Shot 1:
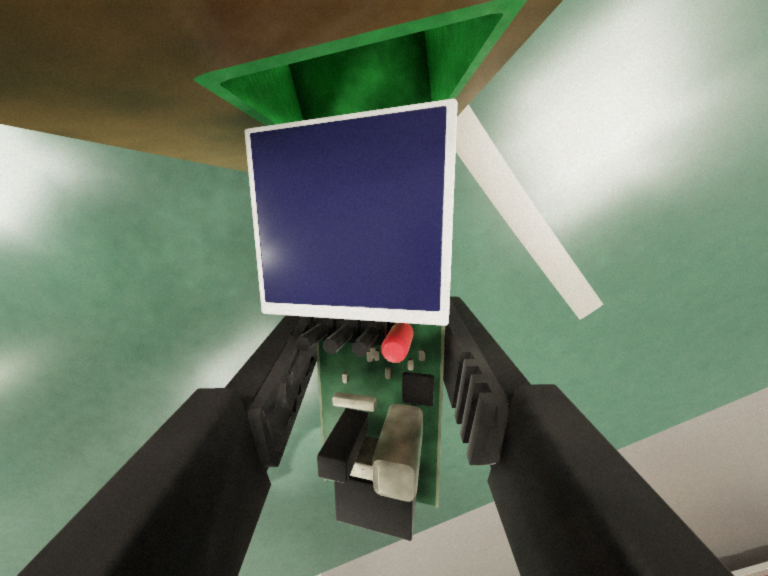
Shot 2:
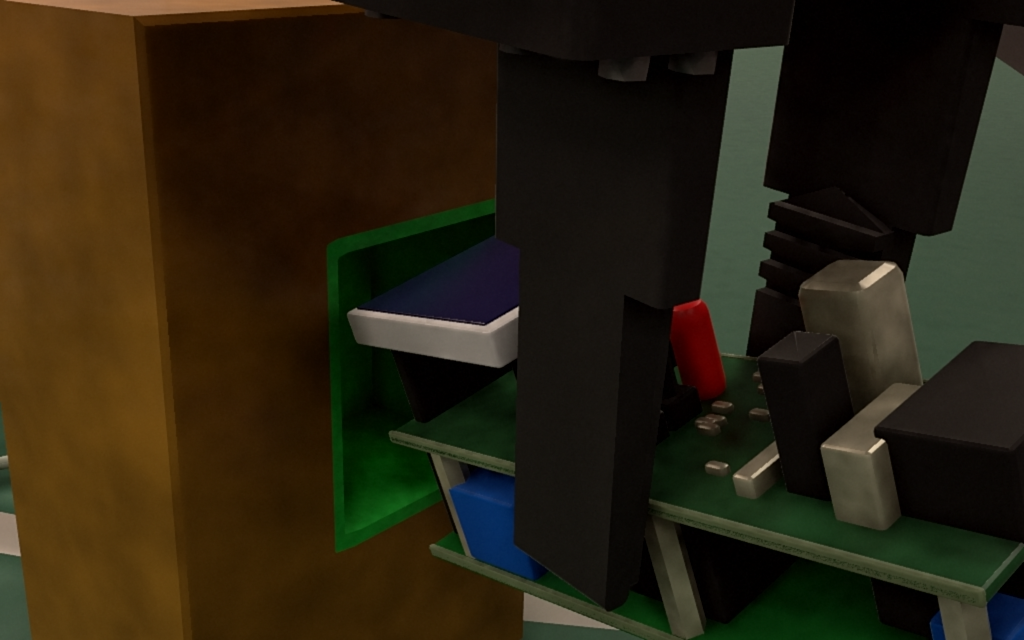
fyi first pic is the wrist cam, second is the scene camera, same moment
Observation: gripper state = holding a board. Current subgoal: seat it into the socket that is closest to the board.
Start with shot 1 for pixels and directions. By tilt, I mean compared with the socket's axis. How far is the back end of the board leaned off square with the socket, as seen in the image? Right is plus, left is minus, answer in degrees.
-10°
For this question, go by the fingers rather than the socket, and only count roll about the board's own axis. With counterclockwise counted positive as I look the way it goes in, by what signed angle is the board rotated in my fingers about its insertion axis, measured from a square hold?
14°
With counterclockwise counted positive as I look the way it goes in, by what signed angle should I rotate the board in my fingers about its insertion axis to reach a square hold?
-14°
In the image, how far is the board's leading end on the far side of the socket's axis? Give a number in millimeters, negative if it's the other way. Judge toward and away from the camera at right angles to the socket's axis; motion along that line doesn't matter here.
+0.1
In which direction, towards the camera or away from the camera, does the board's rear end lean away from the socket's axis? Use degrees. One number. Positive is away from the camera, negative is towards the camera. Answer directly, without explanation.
-11
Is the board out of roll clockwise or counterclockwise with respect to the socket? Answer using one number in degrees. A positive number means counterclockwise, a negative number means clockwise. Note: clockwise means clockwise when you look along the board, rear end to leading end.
+13
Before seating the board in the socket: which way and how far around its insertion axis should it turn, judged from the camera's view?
clockwise 13°
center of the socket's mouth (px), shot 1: (366, 109)
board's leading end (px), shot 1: (374, 160)
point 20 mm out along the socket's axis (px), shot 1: (384, 205)
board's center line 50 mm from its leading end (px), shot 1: (377, 362)
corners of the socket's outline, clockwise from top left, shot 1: (216, 82), (506, 10), (433, 121), (311, 148)
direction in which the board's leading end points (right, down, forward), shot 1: [-0.01, -0.99, -0.16]
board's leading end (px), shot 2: (476, 384)
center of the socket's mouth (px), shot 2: (430, 367)
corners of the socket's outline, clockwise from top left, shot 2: (337, 255), (509, 208), (503, 455), (345, 537)
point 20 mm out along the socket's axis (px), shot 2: (529, 400)
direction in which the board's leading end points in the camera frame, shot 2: [-0.64, -0.08, 0.76]
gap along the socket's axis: 10.0 mm
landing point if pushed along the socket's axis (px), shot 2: (428, 368)
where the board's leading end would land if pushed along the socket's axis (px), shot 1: (365, 110)
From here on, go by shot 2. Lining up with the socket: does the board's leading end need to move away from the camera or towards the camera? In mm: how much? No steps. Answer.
away, 0.3 mm
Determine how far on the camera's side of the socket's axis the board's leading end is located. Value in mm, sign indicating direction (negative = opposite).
+0.3
